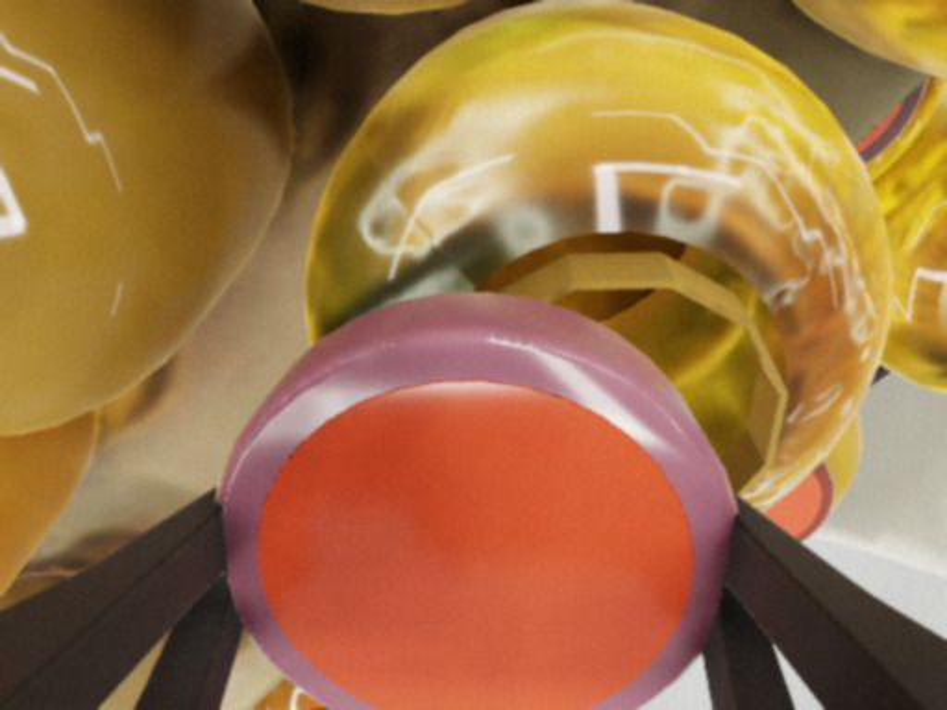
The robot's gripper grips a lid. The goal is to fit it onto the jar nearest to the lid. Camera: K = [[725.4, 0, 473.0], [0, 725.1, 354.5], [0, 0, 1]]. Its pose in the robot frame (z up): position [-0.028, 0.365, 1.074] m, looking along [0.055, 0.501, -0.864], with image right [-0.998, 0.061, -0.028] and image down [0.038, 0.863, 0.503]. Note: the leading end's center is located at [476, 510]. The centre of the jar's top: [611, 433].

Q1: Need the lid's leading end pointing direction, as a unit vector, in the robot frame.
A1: [0.00, 0.12, -0.99]
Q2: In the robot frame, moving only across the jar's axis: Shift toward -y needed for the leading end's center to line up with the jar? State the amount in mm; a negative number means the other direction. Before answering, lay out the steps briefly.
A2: Move to the right ≈ 23.8 mm, along [-1.00, -0.07, 0.00]
Move further from the camera ≈ 4.0 mm, along [-0.07, 1.00, 0.00]
y: 23.8 × -0.07 + 4.0 × 1.0 = 2.3 mm
Answer: -2.3
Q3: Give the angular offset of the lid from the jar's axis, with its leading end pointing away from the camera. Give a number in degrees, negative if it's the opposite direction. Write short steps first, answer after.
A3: If it were straight, the lid would be seen about 42° from end-on
It's seen about 36° from end-on
Its tail end leans 42 - 36 = 6° nearer to the camera, so its leading end points further from the camera
Answer: 6
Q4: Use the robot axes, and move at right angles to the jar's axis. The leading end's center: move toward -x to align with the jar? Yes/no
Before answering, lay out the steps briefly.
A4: Move to the right ≈ 23.8 mm, along [-1.00, -0.07, 0.00]
Move further from the camera ≈ 4.0 mm, along [-0.07, 1.00, 0.00]
x: 23.8 × -1.0 + 4.0 × -0.07 = -24.1 mm
Answer: yes
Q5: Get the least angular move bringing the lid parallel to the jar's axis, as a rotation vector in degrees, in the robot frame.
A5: [-7, 0, 0]
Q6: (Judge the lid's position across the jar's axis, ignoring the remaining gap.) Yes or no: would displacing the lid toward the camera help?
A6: No
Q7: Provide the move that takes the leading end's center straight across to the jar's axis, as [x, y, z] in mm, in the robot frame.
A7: [-24.0, 2.4, 0.0]
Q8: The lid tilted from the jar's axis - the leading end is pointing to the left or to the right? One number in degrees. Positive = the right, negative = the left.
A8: 0
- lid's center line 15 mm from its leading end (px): [472, 576]
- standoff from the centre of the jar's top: 22.2 mm
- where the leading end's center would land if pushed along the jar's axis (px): [479, 427]
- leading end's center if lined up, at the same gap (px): [631, 518]
